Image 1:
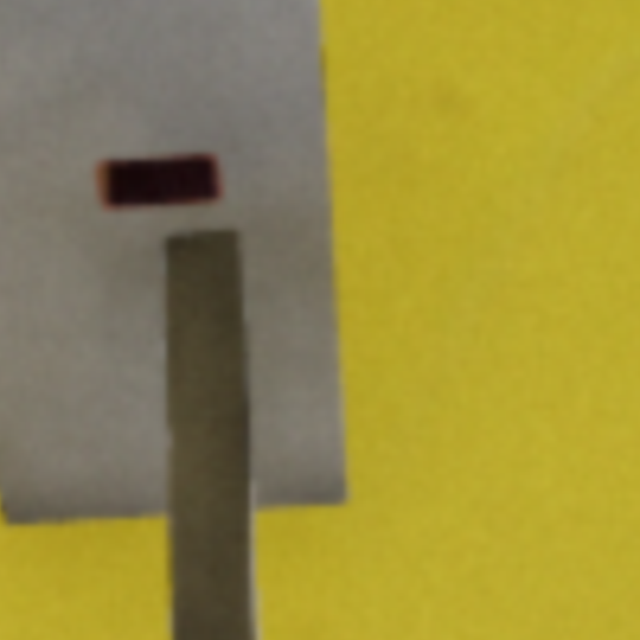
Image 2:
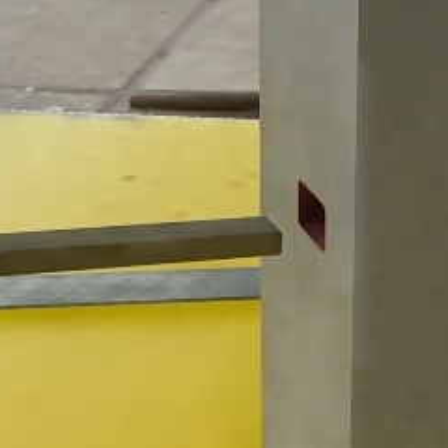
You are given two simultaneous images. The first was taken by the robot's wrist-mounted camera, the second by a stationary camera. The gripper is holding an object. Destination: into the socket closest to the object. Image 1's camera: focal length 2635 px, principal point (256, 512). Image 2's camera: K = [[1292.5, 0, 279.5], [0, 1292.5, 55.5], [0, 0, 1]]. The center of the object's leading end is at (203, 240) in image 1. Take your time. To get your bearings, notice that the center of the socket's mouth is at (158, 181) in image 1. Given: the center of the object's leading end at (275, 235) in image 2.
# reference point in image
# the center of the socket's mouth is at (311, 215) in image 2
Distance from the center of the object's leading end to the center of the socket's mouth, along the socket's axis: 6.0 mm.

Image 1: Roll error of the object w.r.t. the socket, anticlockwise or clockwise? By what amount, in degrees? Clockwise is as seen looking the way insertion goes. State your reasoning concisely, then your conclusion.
Across its leading end, its midline runs from (165, 244) to (241, 236)
Matched to the socket, that would run from (164, 242) to (241, 237)
So it's rolled about 3° anticlockwise
Final answer: 3° anticlockwise

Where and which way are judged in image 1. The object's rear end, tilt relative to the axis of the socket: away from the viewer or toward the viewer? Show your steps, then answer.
Leading end at (203, 240)
30 mm back along its center line: (212, 552)
If it were straight, that would be at (215, 568)
The difference has a component of 15.6 px toward the viewer
At about 6.37 px/mm, that's 15.6 / 6.37 = 2.4 mm
Its rear end leans asin(2.4 / 30) = 5° that way, so its leading end points away from the viewer
Final answer: toward
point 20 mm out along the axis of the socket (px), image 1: (164, 389)
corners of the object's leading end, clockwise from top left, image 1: (162, 232), (239, 224), (243, 248), (168, 256)
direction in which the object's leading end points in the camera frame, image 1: [-0.03, -0.83, 0.56]
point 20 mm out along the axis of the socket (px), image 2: (154, 238)
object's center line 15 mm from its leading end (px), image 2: (153, 243)
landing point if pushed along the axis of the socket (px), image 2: (321, 228)
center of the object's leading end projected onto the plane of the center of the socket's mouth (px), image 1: (201, 180)

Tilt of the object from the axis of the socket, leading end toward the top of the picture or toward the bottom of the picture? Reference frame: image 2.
down

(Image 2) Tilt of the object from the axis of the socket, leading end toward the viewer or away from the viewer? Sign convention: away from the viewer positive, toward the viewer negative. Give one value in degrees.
2
